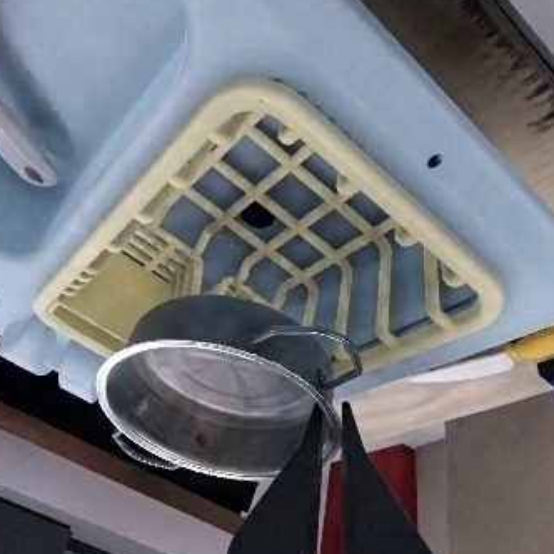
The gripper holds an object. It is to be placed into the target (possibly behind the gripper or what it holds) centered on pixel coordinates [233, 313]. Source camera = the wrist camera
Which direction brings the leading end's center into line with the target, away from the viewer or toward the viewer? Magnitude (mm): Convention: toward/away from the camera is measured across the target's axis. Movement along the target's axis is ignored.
21 mm toward
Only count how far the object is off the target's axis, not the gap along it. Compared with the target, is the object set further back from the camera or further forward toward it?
Further back
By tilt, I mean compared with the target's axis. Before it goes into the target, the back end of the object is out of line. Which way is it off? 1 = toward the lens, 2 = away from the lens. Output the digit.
1
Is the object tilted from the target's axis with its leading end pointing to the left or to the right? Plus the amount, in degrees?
0°
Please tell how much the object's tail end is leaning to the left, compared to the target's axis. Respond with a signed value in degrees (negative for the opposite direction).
0
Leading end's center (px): (233, 359)
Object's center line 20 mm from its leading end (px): (222, 398)
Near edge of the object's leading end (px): (253, 297)
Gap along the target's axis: 9 mm
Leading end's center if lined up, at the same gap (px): (227, 331)
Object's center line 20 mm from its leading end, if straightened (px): (221, 400)
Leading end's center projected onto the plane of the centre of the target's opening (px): (238, 342)
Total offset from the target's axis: 22 mm
